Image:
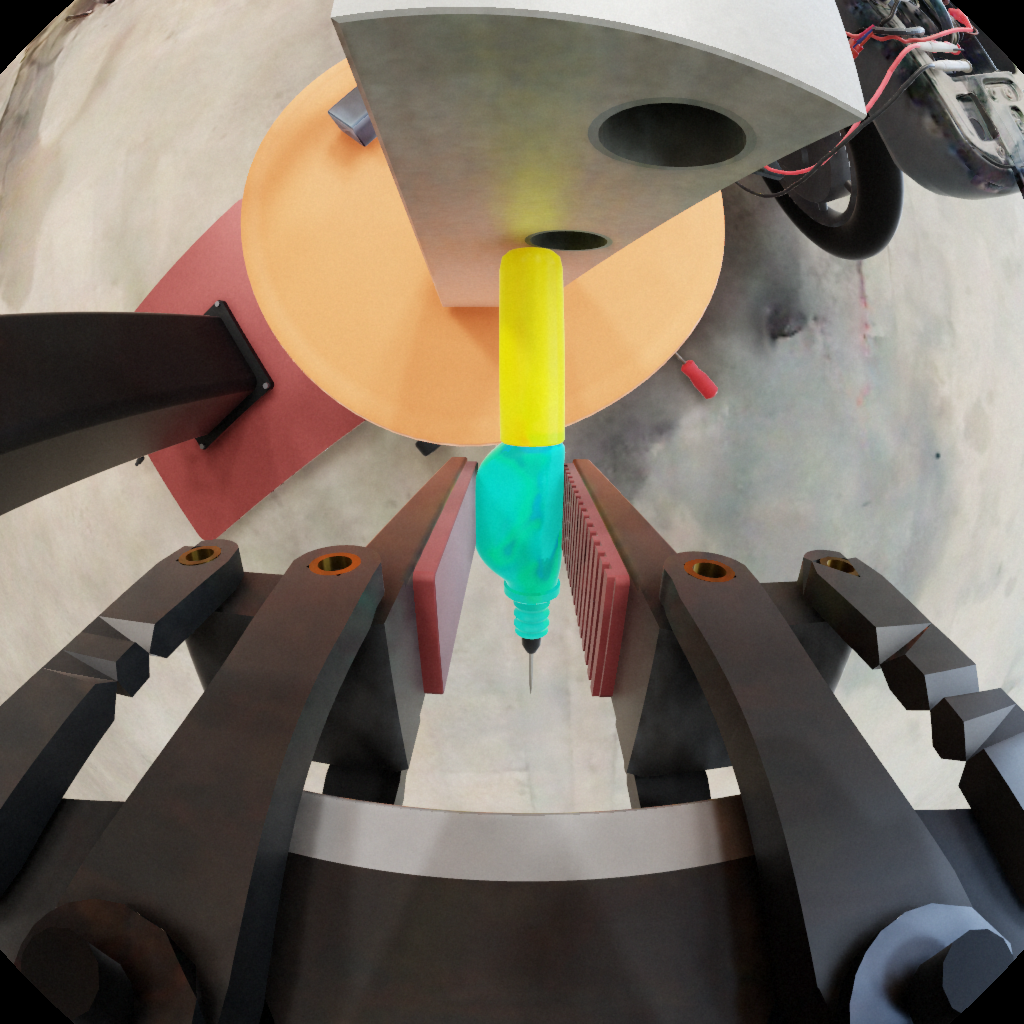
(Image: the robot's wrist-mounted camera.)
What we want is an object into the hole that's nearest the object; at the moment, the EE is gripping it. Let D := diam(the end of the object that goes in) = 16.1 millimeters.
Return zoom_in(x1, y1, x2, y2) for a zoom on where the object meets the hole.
zoom_in(330, 200, 660, 530)
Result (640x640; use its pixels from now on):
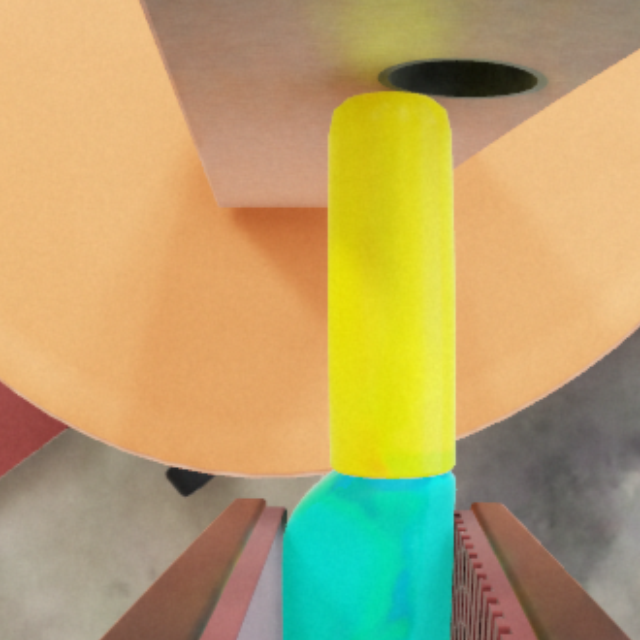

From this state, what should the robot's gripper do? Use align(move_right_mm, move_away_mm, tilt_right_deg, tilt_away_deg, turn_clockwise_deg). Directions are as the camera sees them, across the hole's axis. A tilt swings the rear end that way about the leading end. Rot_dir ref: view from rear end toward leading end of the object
align(9.3, 0.2, -1, -1, 0)
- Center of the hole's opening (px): [462, 80]
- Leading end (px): [389, 96]
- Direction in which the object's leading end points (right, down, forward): [-0.01, -0.94, -0.33]
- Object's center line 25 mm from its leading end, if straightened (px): [388, 283]
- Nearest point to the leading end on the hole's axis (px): [462, 97]
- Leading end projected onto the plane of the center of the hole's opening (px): [389, 78]
